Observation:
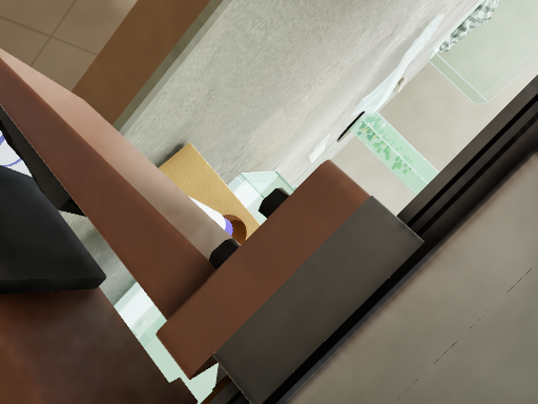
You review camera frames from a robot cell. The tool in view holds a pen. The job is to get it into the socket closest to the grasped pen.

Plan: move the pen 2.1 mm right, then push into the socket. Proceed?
No. Tilt the pen's tail end 22° right and 11° down in the image, pivoting on its leading end. Then make that move, and push it straight in.
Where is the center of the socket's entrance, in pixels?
x=228, y=233
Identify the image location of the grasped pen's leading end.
x=221, y=231
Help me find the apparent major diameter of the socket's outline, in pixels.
38 px
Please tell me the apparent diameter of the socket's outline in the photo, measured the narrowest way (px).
37 px
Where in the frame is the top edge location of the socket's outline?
x=228, y=214
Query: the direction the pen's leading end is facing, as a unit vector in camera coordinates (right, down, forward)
[0.36, 0.29, 0.88]
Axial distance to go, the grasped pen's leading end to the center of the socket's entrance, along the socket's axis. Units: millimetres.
Unclear from nearly end-on: about 0 to 17 mm. A look from the side would help.
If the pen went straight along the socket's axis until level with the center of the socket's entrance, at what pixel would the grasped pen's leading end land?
x=223, y=232
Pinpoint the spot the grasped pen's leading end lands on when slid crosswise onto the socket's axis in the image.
x=226, y=232
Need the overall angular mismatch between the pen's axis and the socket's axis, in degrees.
25°
